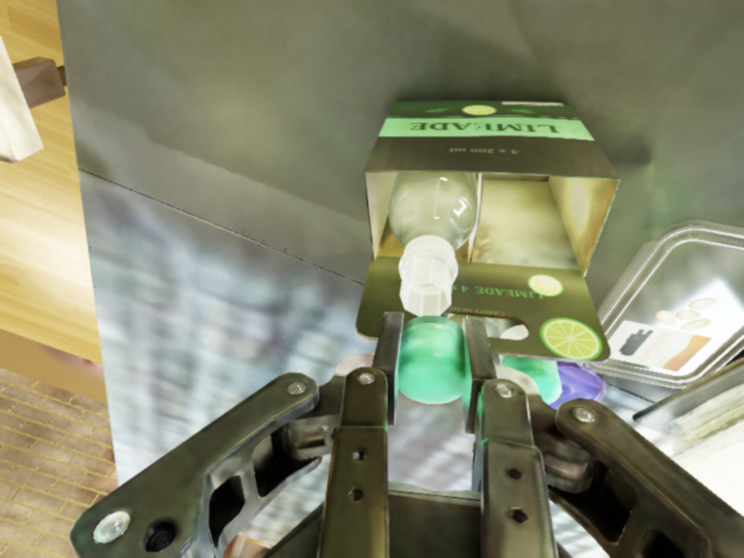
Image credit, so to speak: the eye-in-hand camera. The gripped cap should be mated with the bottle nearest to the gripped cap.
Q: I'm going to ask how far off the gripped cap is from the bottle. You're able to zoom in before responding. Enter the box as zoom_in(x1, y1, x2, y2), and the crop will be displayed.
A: zoom_in(310, 220, 500, 410)
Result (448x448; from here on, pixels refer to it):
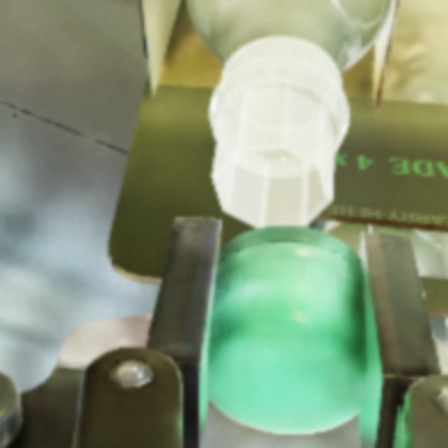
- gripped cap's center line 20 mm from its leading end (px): x=284, y=382
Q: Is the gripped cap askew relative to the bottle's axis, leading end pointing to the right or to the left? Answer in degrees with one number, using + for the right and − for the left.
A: -1
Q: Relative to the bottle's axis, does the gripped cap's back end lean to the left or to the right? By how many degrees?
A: right, 1°
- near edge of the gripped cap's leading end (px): x=293, y=224
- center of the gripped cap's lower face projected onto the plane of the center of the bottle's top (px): x=292, y=211
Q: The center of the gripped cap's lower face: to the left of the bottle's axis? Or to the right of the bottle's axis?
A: right
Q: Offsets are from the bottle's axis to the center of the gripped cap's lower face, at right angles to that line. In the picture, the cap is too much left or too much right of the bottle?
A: Too much right
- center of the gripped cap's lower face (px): x=288, y=280
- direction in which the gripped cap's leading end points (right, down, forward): [0.15, -0.62, 0.77]
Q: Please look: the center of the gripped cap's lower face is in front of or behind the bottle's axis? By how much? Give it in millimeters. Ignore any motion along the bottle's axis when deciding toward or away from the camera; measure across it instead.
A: behind, 5 mm
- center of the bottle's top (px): x=272, y=188
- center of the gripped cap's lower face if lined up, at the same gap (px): x=267, y=256
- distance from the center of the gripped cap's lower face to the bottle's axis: 6 mm
